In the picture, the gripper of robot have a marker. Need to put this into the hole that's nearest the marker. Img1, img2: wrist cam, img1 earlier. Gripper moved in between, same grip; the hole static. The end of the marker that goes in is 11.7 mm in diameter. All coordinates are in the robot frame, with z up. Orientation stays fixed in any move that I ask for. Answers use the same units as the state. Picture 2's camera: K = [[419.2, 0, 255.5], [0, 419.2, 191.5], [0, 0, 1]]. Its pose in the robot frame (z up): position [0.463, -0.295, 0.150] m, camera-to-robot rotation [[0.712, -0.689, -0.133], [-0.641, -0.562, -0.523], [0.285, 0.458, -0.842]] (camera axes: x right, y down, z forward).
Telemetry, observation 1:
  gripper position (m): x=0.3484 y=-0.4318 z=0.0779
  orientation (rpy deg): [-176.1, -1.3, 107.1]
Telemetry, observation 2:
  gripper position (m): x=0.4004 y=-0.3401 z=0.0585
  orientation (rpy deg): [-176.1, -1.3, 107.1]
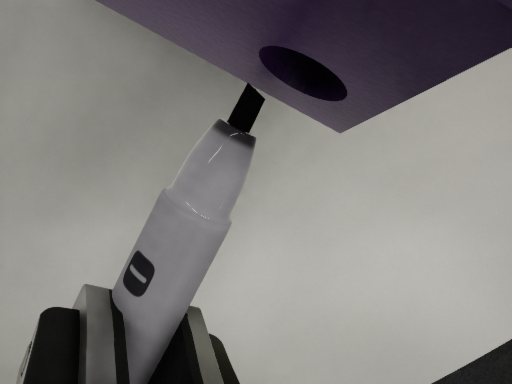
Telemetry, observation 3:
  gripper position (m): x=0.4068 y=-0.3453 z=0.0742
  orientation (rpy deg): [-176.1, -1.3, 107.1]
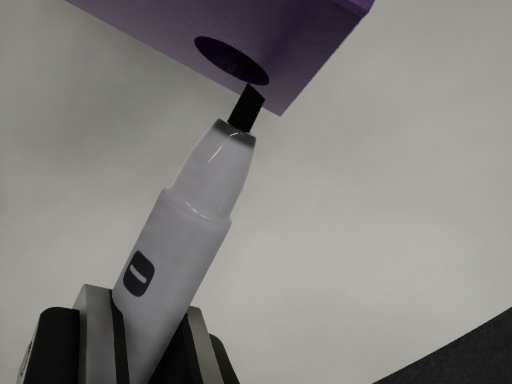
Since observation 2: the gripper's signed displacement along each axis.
x=0.0064 y=-0.0052 z=0.0157
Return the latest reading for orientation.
[-176.1, -1.3, 107.1]
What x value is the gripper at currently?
0.4068 m
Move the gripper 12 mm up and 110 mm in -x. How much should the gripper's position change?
x=-0.1100 y=0.0000 z=0.0120
